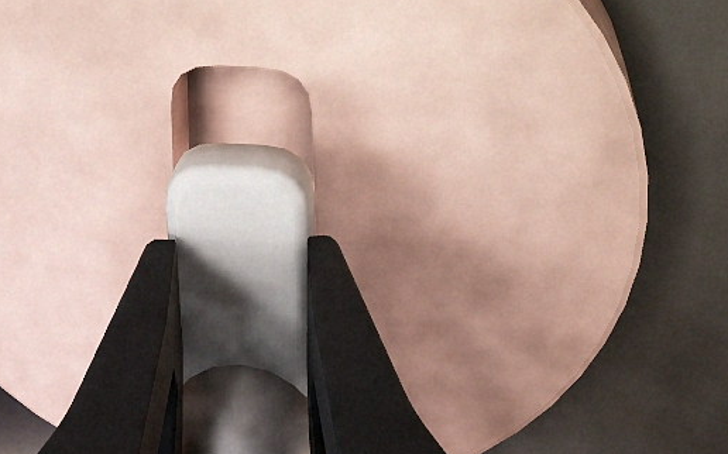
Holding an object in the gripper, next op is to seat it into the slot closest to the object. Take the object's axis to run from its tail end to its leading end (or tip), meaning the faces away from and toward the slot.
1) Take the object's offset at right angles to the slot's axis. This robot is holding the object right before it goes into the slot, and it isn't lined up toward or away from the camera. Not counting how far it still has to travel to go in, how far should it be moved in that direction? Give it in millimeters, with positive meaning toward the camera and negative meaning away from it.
-2.2 mm
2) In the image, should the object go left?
Yes
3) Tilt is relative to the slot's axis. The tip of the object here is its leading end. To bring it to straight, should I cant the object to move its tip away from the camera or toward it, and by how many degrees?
Tip toward the camera, 2°
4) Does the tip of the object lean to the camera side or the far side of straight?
It leans to the far side, by 2°.
